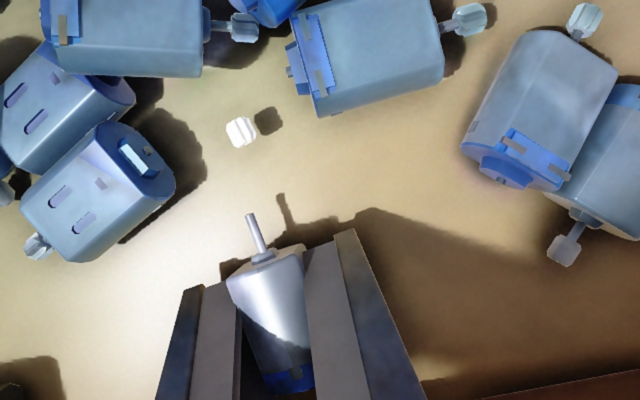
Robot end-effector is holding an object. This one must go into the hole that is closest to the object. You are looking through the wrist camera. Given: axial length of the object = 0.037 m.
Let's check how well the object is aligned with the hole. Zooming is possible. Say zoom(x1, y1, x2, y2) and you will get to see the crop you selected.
zoom(0, 70, 330, 400)
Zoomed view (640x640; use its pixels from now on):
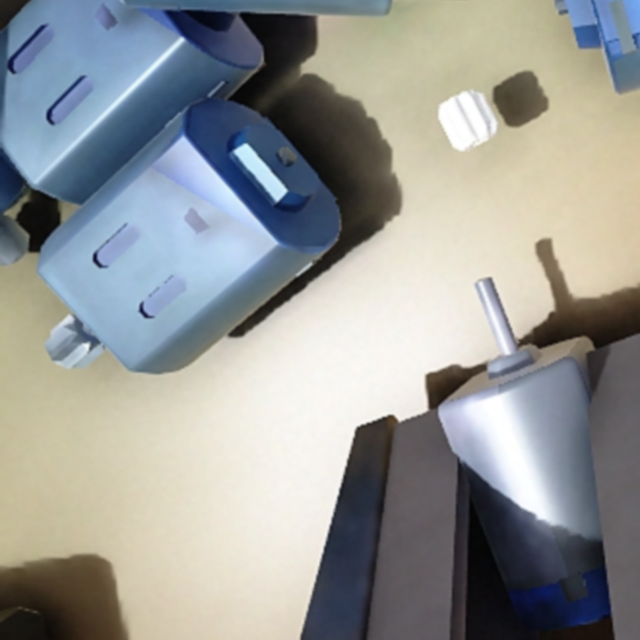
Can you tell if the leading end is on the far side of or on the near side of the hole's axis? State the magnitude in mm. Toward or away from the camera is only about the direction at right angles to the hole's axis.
0 mm
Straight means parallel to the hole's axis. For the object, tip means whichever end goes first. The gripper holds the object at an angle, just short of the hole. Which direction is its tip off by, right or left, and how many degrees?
Right, 6 degrees
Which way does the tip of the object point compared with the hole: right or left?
Right
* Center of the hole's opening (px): x=479, y=142
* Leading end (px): x=481, y=278
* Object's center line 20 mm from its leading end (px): x=551, y=459
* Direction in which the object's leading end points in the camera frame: [-0.36, -0.93, -0.03]
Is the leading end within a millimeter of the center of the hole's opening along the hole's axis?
No
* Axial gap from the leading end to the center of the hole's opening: 13 mm
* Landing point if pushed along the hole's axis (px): x=425, y=168
